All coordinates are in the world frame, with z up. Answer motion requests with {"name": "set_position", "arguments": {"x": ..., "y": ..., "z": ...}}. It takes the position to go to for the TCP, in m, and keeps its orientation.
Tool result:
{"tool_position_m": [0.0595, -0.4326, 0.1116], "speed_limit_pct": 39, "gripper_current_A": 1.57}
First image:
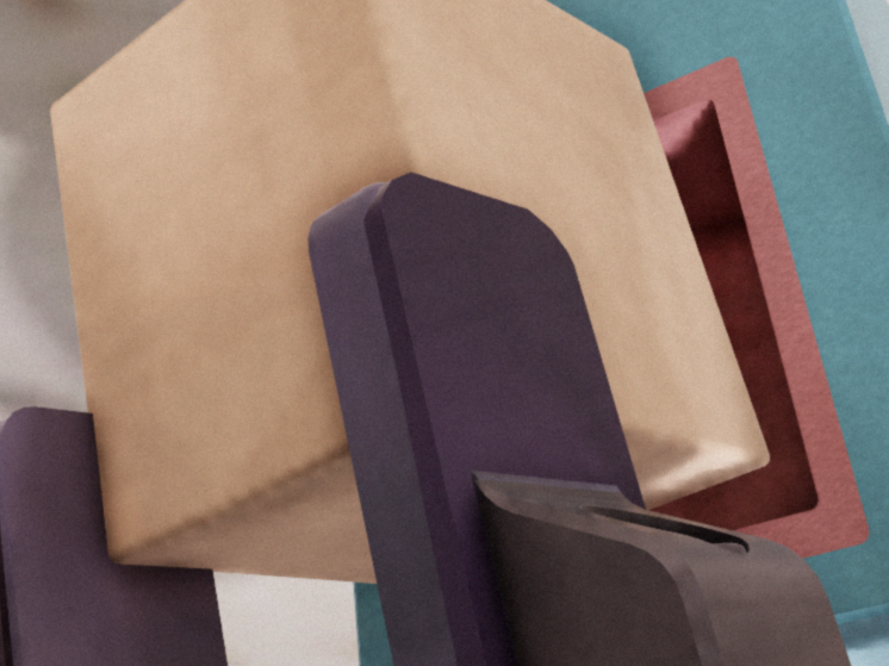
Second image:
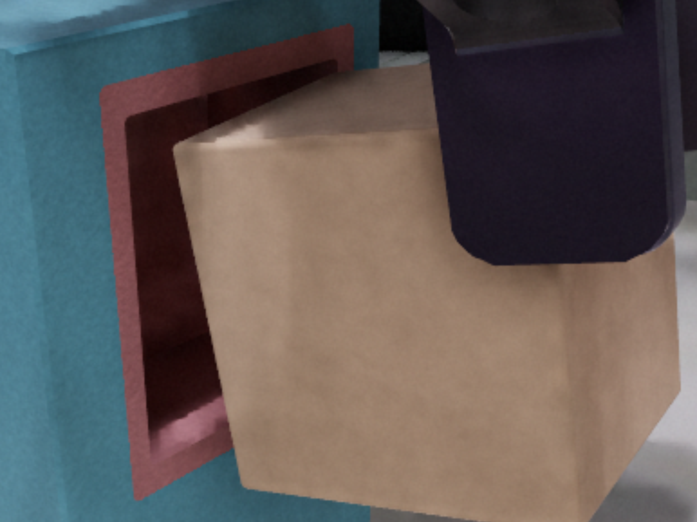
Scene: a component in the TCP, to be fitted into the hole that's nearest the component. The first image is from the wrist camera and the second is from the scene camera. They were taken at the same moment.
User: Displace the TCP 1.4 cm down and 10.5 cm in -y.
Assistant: {"name": "set_position", "arguments": {"x": 0.0595, "y": -0.5376, "z": 0.0976}}

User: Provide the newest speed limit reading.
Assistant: 39%
